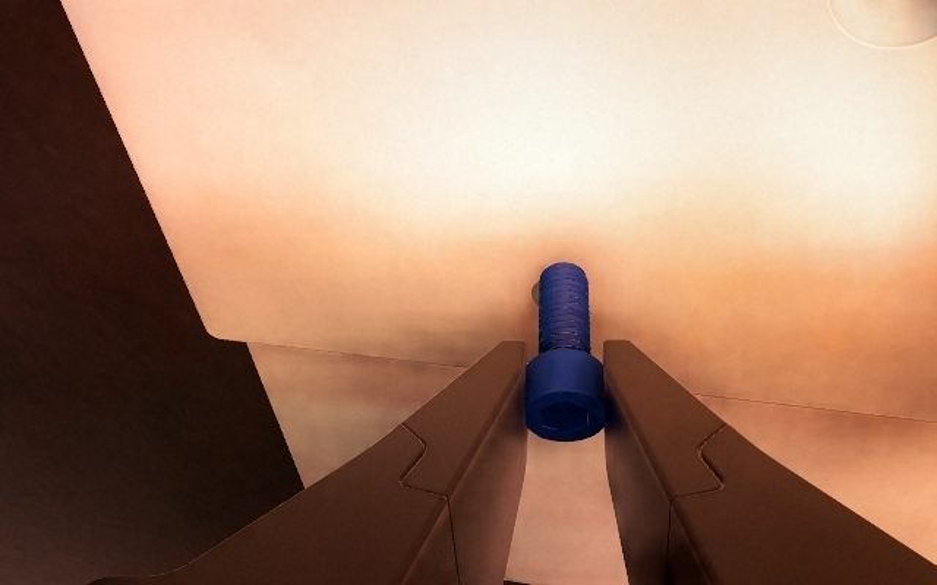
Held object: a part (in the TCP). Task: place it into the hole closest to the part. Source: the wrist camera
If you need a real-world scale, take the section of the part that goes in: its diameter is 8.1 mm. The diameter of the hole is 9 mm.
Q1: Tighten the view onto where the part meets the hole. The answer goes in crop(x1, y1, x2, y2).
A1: crop(410, 150, 670, 410)
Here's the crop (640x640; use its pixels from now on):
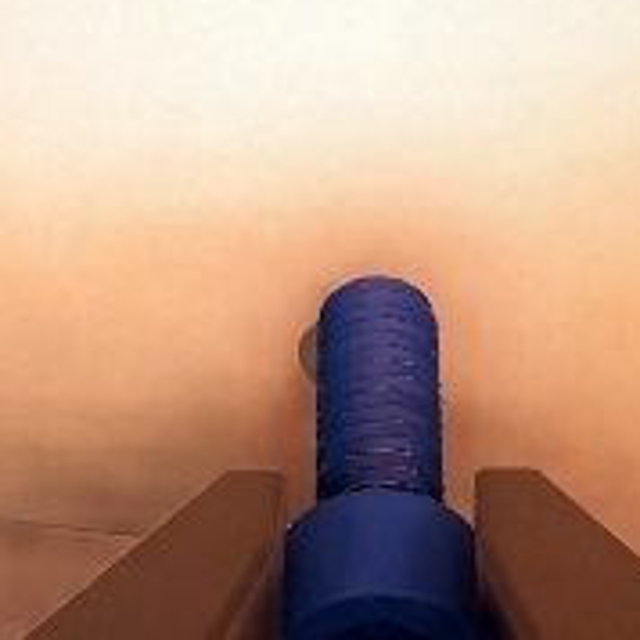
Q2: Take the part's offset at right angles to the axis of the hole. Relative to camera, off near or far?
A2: Near
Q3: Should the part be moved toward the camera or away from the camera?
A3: away from the camera
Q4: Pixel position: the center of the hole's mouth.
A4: [361, 361]
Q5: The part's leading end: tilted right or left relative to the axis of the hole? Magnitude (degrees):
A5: left, 10°
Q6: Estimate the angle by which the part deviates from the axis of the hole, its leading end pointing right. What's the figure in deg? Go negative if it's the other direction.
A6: -10
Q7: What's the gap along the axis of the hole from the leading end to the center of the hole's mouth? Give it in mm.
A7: 2.7 mm
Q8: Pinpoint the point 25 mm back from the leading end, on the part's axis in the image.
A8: [380, 612]
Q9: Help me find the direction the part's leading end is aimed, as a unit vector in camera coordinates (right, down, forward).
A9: [0.07, -0.71, 0.70]
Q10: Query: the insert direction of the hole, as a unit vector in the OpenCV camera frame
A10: [0.23, -0.70, 0.68]
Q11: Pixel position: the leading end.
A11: [377, 319]
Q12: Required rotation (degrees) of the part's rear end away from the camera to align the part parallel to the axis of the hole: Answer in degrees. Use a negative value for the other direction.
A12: 1
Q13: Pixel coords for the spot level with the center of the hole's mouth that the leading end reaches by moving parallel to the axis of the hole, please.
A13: [384, 292]
